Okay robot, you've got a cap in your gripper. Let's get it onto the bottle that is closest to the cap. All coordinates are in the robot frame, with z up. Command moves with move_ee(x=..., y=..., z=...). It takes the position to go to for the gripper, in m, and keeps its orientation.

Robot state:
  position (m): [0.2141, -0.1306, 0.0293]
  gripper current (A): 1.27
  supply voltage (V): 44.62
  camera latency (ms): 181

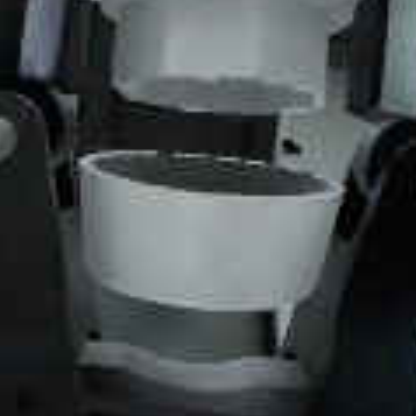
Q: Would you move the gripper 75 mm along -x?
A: move_ee(x=0.1391, y=-0.1306, z=0.0293)
